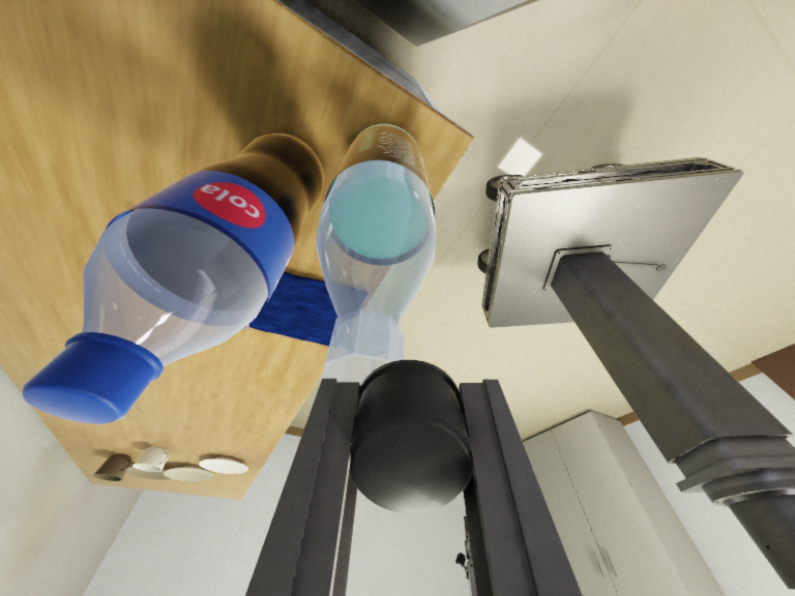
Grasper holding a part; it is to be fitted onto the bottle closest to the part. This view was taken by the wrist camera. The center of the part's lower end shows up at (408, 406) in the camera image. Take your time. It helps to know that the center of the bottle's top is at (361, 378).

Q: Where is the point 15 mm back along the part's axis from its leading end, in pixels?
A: (409, 439)
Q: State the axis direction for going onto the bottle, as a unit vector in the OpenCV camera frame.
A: [0.00, -0.67, 0.74]
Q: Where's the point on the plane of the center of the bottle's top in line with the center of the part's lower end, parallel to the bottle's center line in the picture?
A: (407, 382)
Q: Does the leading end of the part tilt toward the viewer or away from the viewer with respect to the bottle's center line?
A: away
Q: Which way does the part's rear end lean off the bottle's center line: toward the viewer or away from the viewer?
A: toward
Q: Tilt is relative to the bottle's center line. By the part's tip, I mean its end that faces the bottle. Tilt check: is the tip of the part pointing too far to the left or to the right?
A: right
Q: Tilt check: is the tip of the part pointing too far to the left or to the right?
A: right
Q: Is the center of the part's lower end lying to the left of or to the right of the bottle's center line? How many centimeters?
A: 1.76 cm right
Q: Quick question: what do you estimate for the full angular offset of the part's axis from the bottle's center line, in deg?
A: 24.8
